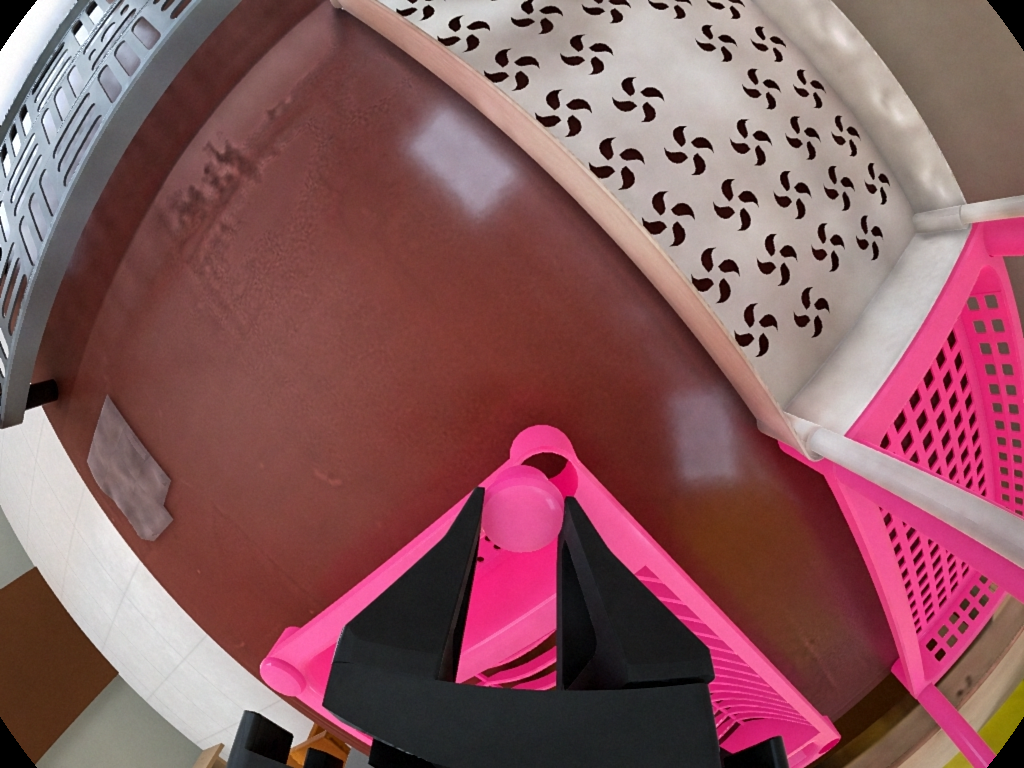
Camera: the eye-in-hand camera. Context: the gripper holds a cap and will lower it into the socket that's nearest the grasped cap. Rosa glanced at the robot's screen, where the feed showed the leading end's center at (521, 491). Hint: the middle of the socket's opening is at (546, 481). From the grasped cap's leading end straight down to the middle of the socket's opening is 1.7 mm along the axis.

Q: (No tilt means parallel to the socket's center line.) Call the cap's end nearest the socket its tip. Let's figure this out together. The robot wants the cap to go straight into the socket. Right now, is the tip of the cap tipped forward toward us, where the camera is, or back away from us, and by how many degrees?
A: Forward toward us, 5 degrees.
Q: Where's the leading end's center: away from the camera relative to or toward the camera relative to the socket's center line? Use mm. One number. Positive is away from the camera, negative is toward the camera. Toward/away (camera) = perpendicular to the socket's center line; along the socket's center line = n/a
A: +2.2
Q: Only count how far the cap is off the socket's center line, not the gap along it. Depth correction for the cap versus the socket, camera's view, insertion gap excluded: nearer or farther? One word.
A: nearer
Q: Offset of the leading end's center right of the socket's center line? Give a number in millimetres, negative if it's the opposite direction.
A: -9.7
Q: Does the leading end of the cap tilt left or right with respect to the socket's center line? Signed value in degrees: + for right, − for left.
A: 0
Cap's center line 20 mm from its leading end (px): (522, 520)
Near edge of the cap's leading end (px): (518, 465)
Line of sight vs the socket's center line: 23 degrees
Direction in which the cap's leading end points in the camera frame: [0.00, -0.25, 0.97]
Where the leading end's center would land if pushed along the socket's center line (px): (521, 489)
